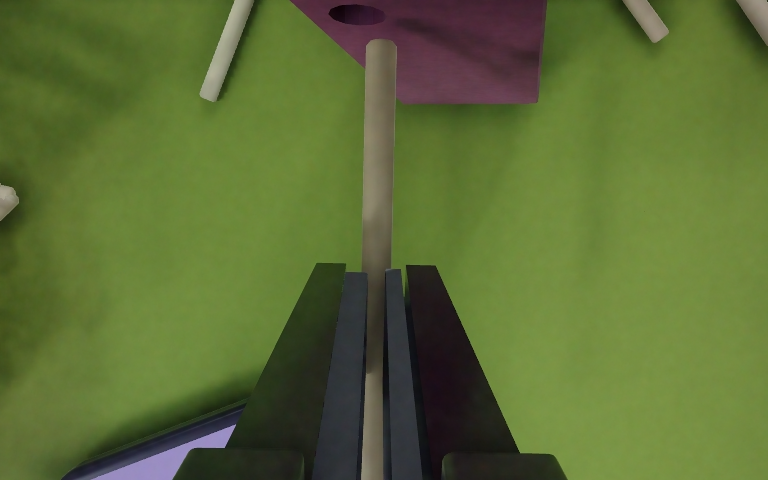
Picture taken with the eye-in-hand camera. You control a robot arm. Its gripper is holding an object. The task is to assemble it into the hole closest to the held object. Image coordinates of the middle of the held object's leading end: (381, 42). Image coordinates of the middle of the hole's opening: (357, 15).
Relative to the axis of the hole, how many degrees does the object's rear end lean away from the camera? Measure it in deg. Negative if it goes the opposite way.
0
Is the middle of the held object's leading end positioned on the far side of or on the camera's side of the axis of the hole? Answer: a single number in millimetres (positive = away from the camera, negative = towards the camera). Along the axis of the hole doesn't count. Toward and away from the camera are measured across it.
-1.7
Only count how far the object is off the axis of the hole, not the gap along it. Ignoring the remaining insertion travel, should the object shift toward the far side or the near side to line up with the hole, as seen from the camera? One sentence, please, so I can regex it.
It should shift toward the far side.
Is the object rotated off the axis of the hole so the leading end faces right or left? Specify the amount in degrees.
1° left
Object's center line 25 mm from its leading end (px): (377, 226)
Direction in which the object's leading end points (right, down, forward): [0.02, -1.00, -0.06]
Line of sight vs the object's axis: 73°
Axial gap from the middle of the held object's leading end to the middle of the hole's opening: 4.0 mm
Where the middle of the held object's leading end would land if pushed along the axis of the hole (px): (382, 12)
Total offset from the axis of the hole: 3.8 mm
